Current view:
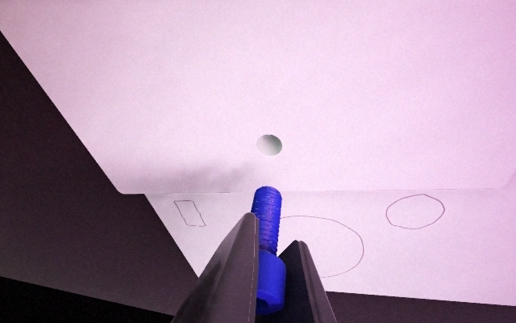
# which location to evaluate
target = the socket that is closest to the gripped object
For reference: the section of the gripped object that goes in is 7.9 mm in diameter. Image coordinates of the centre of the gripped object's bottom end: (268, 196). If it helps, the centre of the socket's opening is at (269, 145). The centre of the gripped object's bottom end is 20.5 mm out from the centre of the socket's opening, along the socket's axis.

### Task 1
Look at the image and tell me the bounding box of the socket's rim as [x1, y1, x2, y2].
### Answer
[256, 134, 281, 156]
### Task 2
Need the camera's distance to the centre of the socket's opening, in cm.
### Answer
8.1 cm
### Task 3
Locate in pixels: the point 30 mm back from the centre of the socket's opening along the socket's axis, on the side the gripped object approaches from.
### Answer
(254, 214)
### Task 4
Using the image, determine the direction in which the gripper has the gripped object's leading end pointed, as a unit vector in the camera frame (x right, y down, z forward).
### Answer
[0.15, -0.63, 0.77]
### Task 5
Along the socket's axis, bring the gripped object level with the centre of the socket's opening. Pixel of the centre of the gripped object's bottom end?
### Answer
(275, 153)
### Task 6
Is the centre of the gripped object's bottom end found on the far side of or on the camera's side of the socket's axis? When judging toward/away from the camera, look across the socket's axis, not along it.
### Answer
far side
